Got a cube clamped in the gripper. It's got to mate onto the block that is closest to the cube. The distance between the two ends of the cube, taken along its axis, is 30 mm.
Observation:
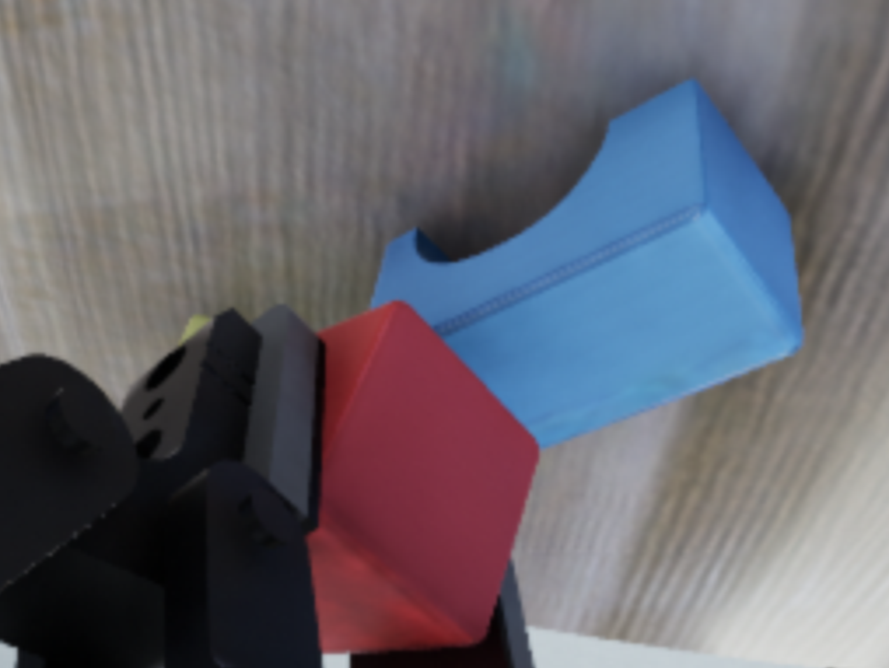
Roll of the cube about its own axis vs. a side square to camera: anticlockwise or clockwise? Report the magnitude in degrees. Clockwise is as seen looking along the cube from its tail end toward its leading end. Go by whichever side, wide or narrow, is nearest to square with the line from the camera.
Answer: Clockwise, 33 deg
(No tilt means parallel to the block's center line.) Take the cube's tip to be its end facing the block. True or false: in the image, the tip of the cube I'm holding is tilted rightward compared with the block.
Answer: True
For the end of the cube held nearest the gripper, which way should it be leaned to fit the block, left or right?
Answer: right
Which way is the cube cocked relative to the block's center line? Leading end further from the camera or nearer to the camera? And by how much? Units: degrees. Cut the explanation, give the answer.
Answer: Nearer, 1 deg
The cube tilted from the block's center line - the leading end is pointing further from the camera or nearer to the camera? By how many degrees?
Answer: Nearer, 1 deg
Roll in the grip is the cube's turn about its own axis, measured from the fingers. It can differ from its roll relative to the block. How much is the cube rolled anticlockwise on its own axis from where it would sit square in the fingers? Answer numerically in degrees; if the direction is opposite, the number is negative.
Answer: 0
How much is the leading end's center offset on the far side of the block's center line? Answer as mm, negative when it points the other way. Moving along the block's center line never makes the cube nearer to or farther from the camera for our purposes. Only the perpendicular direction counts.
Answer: -2.9
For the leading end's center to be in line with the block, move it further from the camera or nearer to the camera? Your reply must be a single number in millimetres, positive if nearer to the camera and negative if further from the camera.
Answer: -2.9
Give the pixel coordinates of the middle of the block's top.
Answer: (568, 365)
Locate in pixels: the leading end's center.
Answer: (393, 398)
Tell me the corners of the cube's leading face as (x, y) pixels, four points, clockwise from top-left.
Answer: (248, 354), (399, 287), (546, 443), (387, 484)
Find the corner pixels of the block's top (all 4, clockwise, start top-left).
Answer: (347, 373), (701, 205), (807, 354), (469, 479)
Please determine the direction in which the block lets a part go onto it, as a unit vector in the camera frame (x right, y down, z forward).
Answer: [0.22, -0.69, 0.69]
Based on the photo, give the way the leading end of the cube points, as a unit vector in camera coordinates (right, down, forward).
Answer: [0.34, -0.68, 0.65]
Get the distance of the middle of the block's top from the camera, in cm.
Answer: 14.0 cm
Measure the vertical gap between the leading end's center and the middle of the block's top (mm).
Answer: 14.2 mm
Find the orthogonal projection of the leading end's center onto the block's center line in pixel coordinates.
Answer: (559, 444)
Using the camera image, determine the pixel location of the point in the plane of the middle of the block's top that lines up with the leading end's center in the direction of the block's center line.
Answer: (413, 322)
